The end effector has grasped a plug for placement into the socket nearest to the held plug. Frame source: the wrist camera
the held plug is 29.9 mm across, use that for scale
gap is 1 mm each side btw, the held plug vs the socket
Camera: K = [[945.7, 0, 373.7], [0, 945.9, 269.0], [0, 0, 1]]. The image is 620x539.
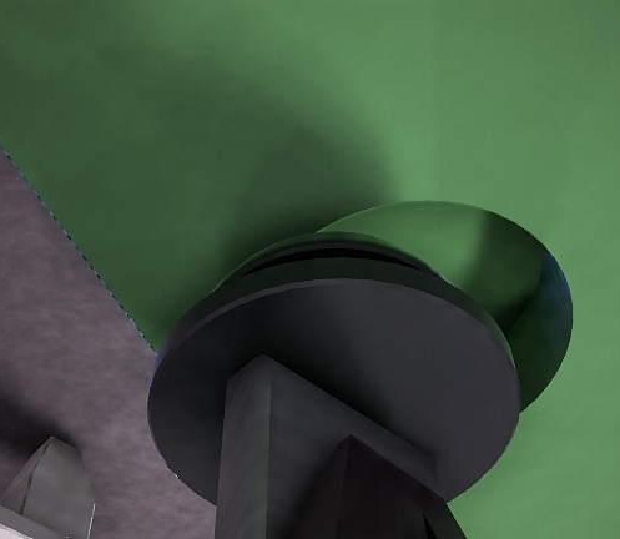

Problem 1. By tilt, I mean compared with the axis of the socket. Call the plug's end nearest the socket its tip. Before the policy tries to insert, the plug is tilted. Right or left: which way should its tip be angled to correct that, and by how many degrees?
Left, 2 degrees
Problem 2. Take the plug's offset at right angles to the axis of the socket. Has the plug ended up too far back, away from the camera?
No
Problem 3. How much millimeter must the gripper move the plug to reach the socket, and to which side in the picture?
7.2 mm to the right
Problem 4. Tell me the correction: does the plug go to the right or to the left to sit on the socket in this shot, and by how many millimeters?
To the right, 7.2 millimeters
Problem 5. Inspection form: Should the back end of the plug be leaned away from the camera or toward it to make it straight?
The back end should be leaned 4° toward the camera.
